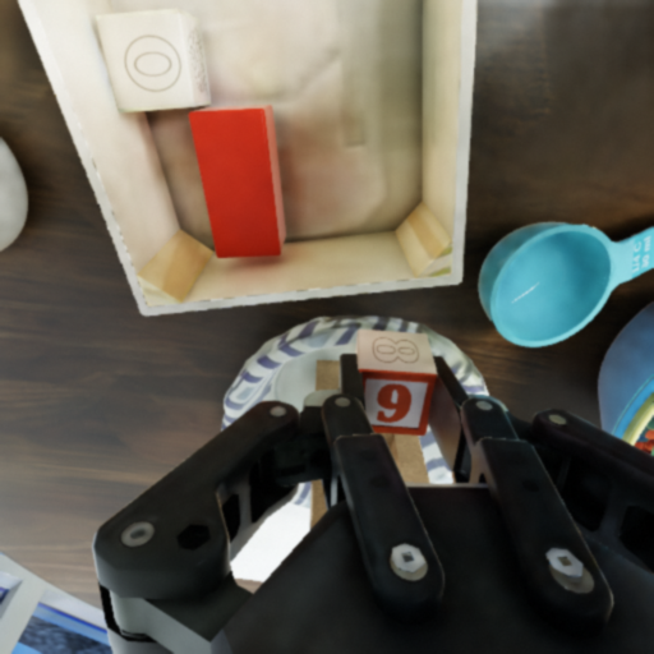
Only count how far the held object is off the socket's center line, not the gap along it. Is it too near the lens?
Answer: Yes

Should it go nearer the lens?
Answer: No

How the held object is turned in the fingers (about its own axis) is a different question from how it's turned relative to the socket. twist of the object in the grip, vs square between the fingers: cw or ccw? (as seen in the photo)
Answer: cw

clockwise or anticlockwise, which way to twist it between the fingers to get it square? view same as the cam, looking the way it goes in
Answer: anticlockwise

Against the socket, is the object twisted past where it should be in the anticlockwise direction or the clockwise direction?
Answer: clockwise

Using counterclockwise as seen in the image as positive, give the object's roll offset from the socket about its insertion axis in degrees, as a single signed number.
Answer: -3.2

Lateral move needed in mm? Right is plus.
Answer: -5 mm
